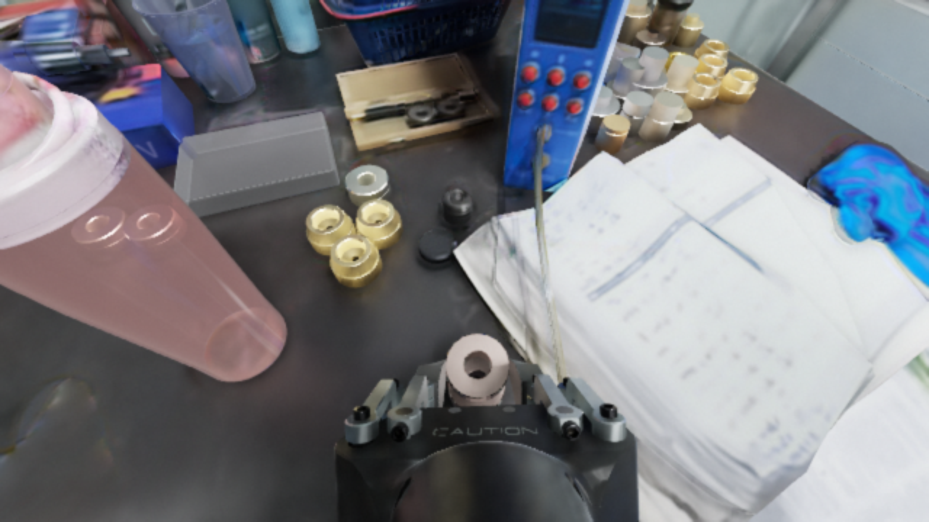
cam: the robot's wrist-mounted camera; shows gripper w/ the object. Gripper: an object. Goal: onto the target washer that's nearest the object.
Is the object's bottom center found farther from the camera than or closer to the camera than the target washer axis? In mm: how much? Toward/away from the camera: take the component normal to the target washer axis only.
farther, 3.1 mm

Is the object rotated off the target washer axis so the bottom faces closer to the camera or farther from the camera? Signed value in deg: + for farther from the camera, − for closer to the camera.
5
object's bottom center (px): [477, 369]
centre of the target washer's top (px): [476, 382]
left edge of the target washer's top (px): [447, 378]
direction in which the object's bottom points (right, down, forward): [0.02, 0.49, 0.87]

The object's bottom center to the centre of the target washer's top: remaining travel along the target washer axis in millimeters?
Unclear at this size: about 13 to 41 mm. A closer look would help.
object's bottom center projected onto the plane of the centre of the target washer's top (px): [476, 378]
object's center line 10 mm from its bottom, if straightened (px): [477, 364]
